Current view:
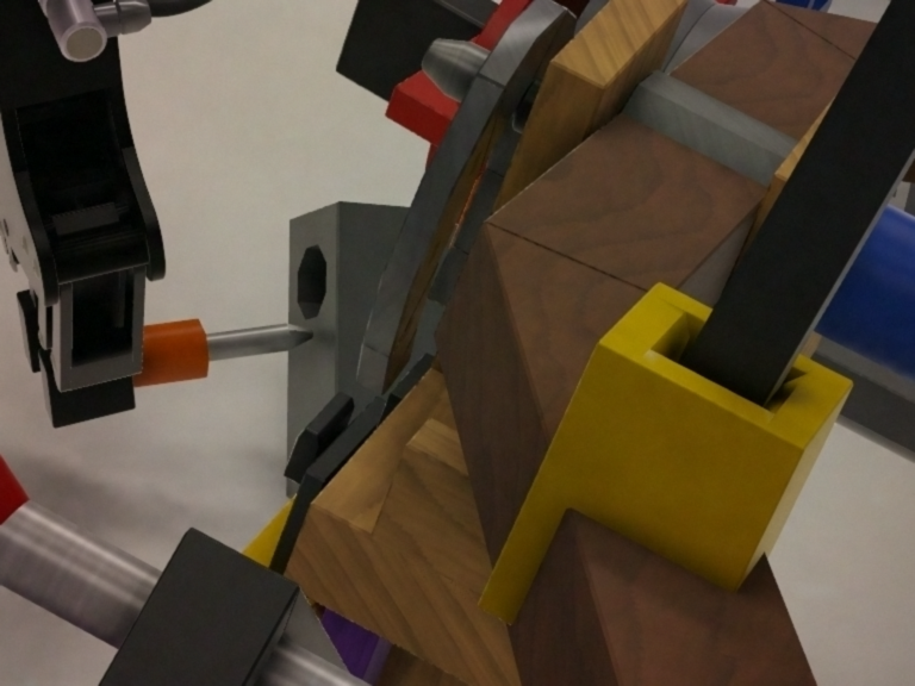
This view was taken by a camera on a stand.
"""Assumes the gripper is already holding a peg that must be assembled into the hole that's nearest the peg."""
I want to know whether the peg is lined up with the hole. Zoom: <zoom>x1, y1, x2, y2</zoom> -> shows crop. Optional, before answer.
<zoom>90, 140, 420, 470</zoom>
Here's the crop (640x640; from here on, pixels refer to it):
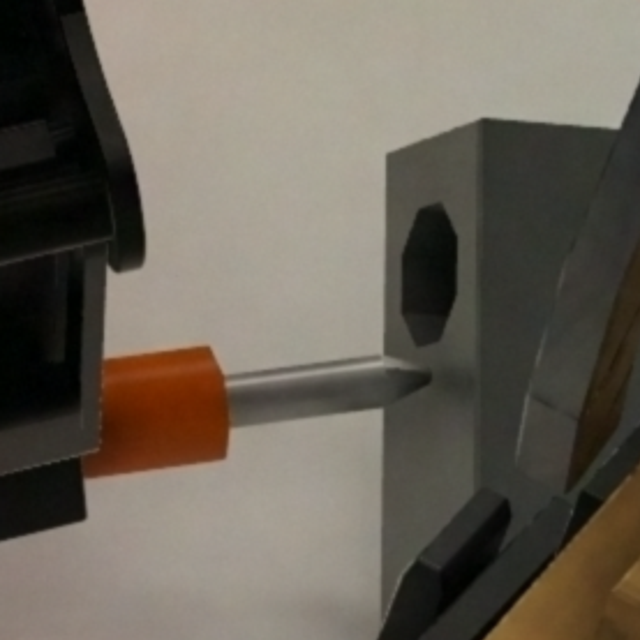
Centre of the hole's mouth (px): (428, 275)
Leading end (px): (429, 374)
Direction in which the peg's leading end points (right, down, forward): [0.93, -0.13, 0.34]
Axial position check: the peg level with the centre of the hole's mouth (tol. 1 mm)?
Yes
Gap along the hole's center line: 0.9 mm
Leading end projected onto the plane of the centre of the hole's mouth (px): (437, 375)
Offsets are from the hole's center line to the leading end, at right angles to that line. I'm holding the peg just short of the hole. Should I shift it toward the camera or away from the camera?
I should shift it away from the camera.
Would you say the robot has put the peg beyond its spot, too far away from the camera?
No
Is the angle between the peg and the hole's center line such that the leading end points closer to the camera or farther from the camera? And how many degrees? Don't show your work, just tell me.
Closer, 5°
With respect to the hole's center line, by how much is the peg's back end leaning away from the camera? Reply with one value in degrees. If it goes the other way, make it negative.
+5
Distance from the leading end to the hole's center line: 12.3 mm
